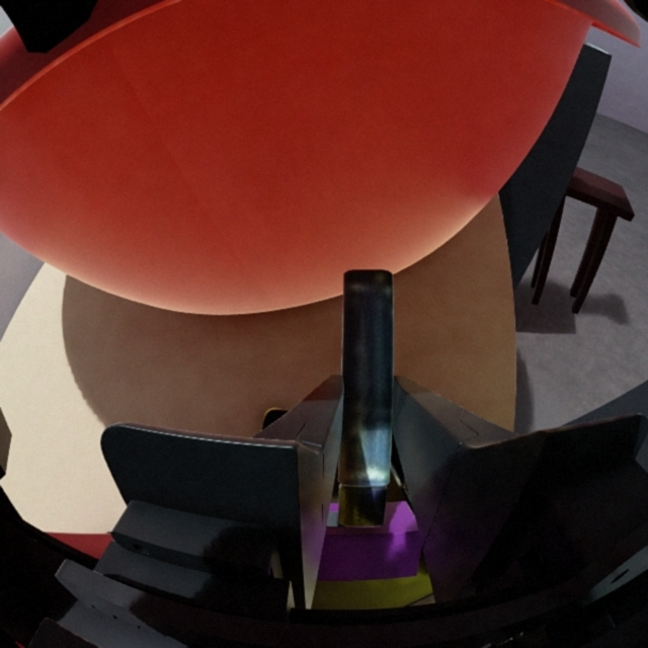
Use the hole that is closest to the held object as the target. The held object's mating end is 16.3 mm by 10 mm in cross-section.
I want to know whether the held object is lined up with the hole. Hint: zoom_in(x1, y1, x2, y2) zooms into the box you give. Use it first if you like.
zoom_in(240, 350, 480, 590)
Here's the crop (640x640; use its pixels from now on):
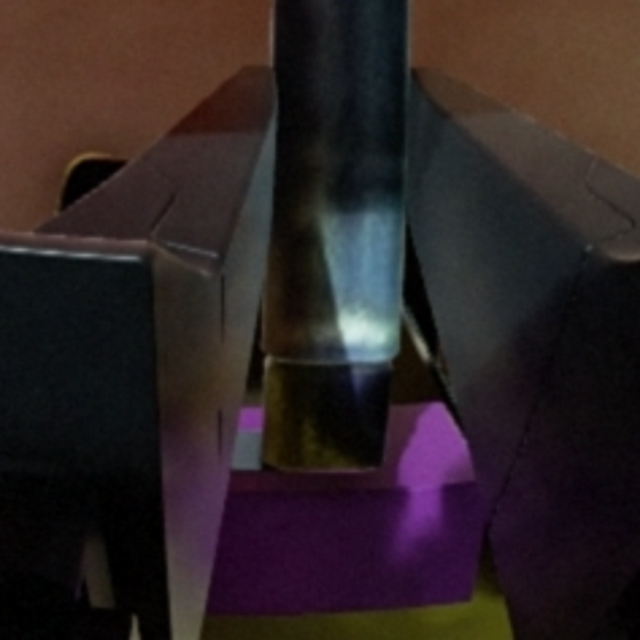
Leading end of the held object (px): [322, 459]
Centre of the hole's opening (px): [273, 449]
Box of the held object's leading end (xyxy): [260, 443, 384, 476]
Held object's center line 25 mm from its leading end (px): [332, 288]
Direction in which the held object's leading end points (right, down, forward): [-0.03, 0.99, -0.16]
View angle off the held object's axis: 64 degrees
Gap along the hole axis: 4.1 mm
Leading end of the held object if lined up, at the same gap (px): [274, 426]
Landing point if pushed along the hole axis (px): [321, 484]

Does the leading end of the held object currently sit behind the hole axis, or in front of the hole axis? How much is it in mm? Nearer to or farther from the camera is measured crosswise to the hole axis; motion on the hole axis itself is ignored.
9.9 mm in front

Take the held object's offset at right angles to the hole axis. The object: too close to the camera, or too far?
Too close

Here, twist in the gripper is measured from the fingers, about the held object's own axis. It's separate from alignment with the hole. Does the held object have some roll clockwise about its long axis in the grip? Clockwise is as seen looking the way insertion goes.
Yes

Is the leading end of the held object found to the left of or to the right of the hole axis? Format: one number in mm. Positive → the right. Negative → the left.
7.0

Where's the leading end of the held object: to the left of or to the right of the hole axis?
Right

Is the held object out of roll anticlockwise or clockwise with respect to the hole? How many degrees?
7 degrees clockwise

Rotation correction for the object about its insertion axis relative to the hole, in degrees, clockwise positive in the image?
-7

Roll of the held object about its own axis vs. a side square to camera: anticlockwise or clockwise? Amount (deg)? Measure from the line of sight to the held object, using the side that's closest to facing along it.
1 degree anticlockwise
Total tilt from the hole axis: 3 degrees
